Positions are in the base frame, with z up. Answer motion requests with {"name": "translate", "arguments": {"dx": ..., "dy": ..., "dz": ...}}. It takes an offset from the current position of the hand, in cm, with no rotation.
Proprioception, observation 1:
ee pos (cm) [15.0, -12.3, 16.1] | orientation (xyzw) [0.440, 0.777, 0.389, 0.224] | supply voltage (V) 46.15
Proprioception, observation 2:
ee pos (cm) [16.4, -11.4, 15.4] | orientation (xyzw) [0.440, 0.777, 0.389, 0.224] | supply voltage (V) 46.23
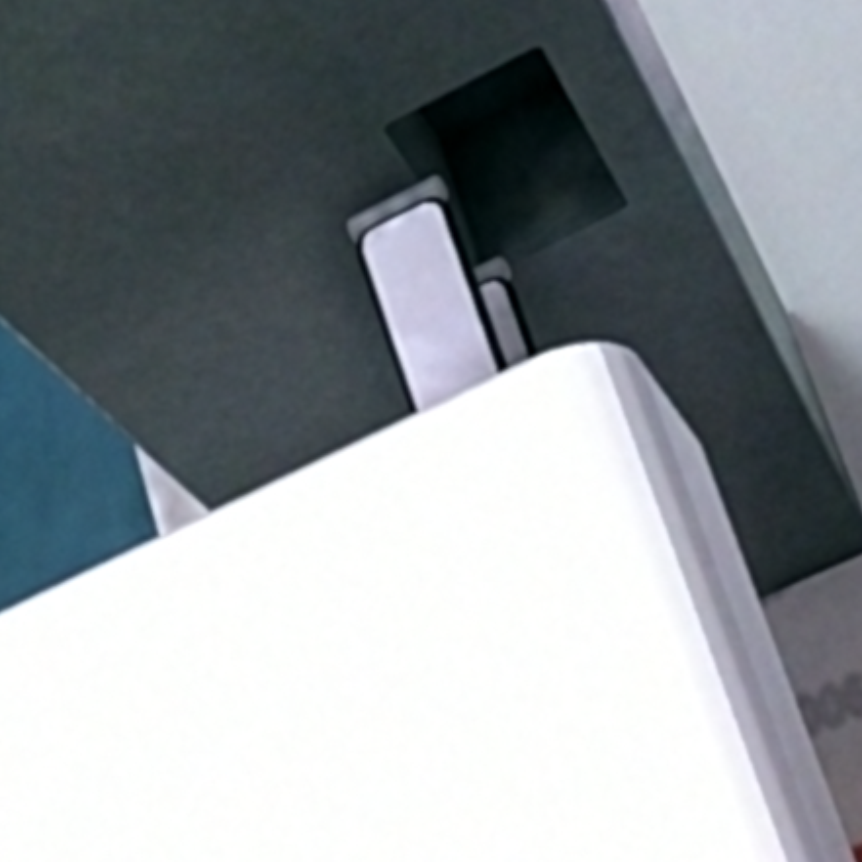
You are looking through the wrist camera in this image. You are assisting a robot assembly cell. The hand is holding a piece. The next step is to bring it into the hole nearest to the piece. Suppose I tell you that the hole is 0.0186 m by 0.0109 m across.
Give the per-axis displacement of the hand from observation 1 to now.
[1.4, 0.9, -0.7]

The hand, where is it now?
[16.4, -11.4, 15.4]

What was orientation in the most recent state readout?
[0.440, 0.777, 0.389, 0.224]

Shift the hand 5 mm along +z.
{"name": "translate", "arguments": {"dx": 0.0, "dy": 0.0, "dz": 0.5}}
